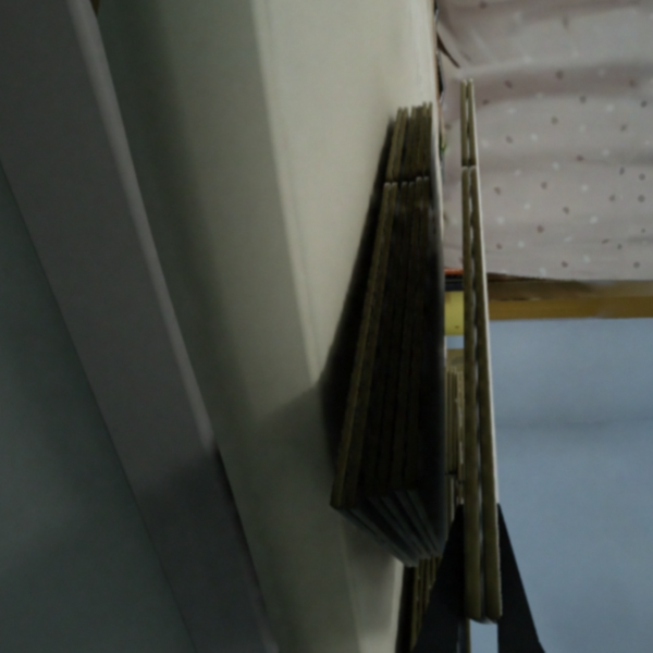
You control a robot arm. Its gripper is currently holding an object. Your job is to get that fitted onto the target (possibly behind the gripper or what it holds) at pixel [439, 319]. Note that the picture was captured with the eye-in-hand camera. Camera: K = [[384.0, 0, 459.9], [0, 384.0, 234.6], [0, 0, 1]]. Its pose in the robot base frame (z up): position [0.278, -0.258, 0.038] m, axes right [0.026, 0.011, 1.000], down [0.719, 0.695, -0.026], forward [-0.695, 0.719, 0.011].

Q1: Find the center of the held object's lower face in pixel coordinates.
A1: (475, 333)

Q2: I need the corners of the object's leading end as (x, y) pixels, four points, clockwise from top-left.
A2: (460, 79), (478, 274), (492, 621), (460, 648)

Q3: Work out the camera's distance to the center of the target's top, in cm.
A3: 24.1 cm

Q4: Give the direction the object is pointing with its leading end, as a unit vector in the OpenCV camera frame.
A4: [-1.00, 0.06, 0.06]

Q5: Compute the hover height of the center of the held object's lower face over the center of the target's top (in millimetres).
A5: 20 mm

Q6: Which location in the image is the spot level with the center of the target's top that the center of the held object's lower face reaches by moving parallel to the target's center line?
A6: (436, 334)

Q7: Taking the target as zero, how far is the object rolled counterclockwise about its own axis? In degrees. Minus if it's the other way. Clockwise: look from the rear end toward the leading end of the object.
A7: -0.2

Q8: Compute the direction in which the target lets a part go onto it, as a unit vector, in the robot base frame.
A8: [0.00, 0.00, -1.00]

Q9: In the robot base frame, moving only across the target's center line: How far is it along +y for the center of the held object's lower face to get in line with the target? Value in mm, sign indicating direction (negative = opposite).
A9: 23

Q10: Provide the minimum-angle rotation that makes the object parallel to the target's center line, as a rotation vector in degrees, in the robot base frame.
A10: [-4, -2, 0]

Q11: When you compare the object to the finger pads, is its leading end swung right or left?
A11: left

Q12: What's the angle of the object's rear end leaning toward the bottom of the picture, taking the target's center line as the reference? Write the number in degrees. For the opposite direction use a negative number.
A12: -1.0

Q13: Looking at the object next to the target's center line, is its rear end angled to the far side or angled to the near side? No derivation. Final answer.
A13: near side

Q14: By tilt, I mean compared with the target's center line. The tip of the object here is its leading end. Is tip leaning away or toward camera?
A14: away

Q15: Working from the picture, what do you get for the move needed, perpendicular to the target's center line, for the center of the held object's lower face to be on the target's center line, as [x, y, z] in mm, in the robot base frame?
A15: [-23.1, 22.7, 0.0]

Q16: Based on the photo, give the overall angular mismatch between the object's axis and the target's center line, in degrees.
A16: 4.7 degrees
